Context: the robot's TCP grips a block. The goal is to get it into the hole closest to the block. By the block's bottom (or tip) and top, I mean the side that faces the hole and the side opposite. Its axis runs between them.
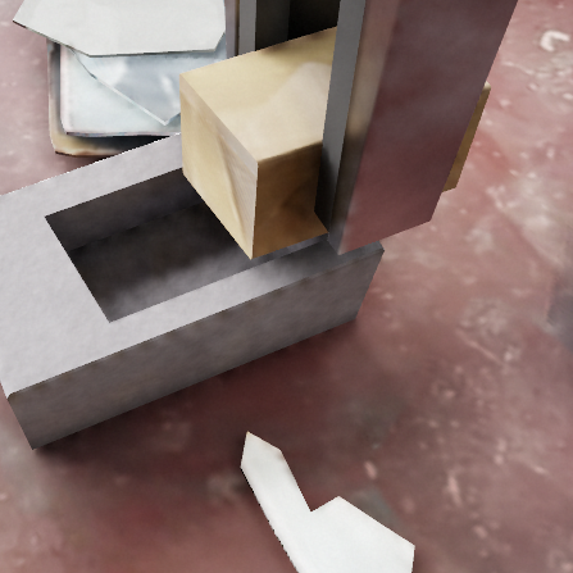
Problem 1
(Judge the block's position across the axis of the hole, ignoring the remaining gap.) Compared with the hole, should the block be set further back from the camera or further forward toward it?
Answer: Further forward
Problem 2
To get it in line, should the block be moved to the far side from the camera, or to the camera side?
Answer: To the camera side, 15 mm.
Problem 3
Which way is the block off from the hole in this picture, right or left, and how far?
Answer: Right, 29 mm
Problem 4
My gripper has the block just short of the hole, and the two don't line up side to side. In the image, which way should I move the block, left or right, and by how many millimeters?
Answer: Left, 29 mm
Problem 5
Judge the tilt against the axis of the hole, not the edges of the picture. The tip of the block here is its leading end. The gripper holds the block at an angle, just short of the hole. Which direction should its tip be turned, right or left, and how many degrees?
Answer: Left, 3 degrees
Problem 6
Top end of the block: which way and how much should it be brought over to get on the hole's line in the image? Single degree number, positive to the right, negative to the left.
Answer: 3°
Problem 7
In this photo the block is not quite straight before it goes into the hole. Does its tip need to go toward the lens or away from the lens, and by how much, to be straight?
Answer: Away from the lens, 7°
